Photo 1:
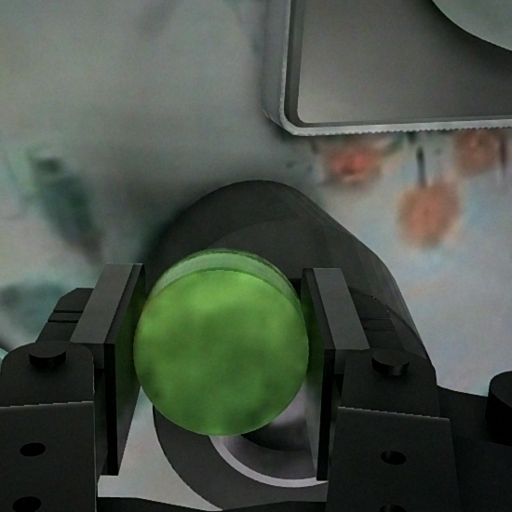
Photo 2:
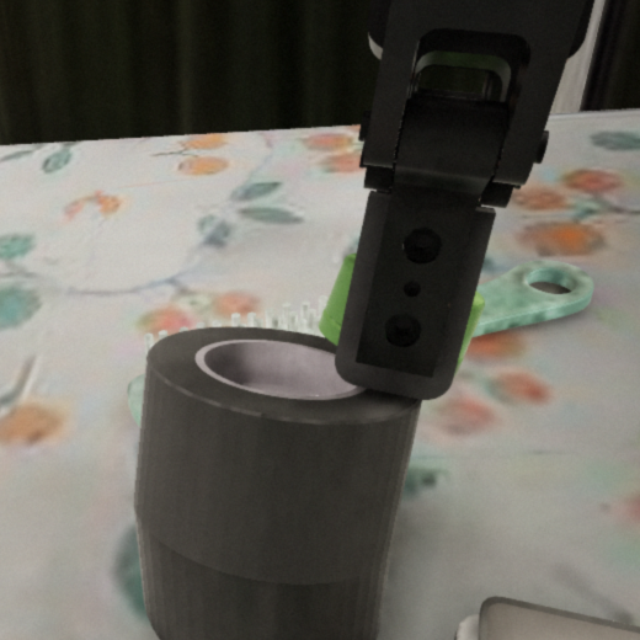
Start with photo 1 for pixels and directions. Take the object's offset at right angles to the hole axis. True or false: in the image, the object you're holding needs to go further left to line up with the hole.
False

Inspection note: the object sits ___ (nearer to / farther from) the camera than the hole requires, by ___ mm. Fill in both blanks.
Nearer to, 21.0 mm

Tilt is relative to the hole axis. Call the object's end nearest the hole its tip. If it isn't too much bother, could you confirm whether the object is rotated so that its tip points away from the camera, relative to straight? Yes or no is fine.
Yes

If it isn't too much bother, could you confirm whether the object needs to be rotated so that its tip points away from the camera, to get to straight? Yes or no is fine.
No

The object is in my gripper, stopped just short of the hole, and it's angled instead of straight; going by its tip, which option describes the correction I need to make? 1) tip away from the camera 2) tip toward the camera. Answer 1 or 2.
2
